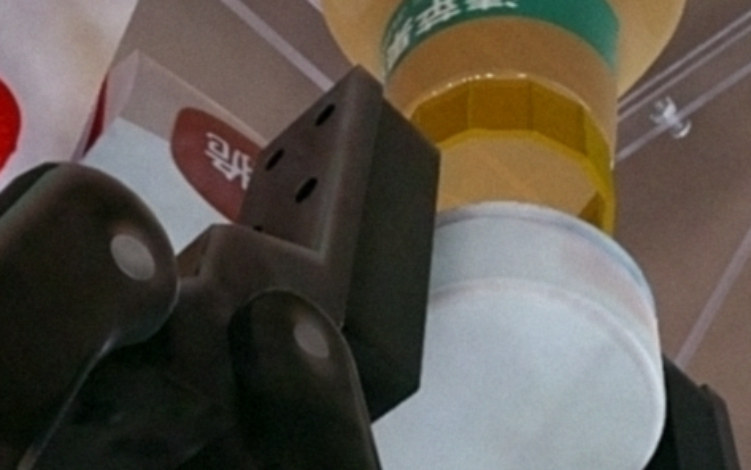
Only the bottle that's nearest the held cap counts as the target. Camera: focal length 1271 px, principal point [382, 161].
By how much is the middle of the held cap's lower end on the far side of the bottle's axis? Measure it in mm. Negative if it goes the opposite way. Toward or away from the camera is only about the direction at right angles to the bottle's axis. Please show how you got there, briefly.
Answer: Leading end at [501, 327], bottle at [499, 222]
Gap along the axis ≈ 21.8 mm
Pushed straight on, it lands at [502, 220]
Its miss has a component of 1.5 px to the near side
Scale that way ≈ 5.45 px/mm
Offset = 1.5 / 5.45 = 0.3 mm
=> -0.3

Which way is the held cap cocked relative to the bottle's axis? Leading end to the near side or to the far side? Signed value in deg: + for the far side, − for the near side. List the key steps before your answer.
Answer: If it were straight, the held cap would be seen about 44° from end-on
It's seen about 38° from end-on
Its tail end leans 44 - 38 = 6° to the near side, so its leading end points to the far side
=> 6

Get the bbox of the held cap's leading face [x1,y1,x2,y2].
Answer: [351, 199, 655, 440]

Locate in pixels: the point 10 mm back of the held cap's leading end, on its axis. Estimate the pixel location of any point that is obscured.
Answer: [501, 378]

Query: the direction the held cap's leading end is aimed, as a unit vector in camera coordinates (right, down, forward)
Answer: [0.09, -0.51, 0.85]

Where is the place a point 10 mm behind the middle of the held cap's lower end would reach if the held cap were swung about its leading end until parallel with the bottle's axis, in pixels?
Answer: [501, 384]
